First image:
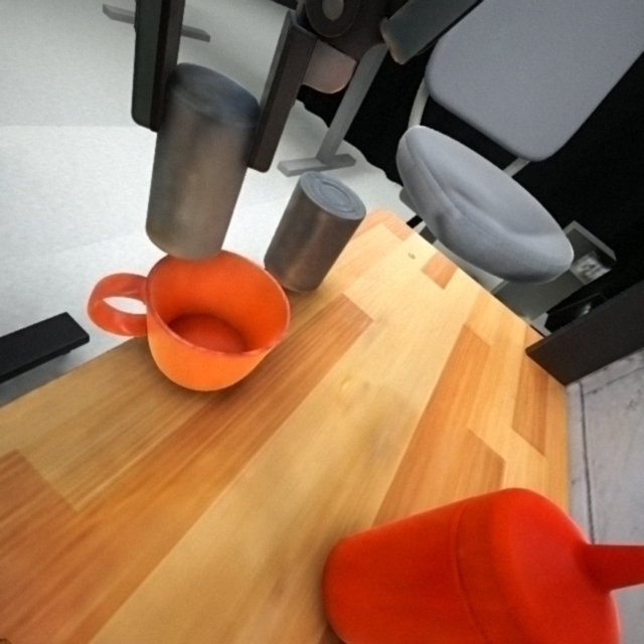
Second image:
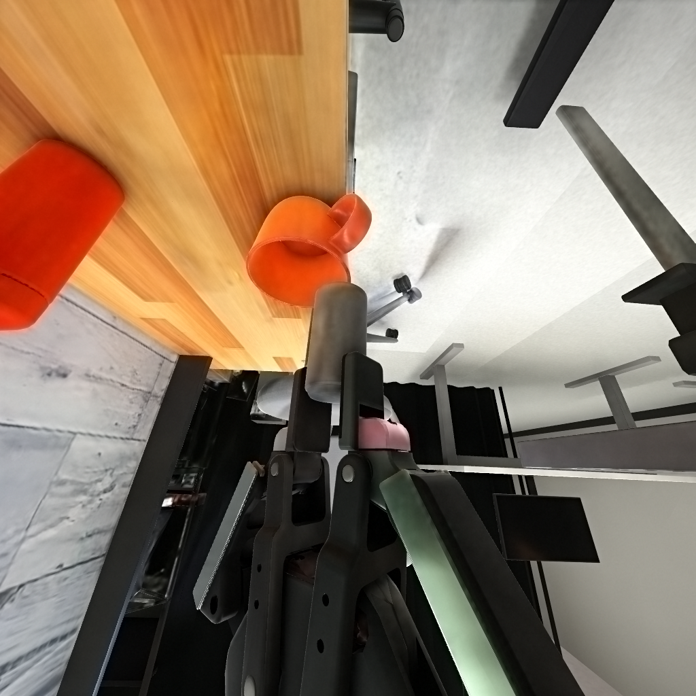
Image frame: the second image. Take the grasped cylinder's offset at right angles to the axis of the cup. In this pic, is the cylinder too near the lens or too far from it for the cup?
Too near

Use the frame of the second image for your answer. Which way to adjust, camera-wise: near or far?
Far.

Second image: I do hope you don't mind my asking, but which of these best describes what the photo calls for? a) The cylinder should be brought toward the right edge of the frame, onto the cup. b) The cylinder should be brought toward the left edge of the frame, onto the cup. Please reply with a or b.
b

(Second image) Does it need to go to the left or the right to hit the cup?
left
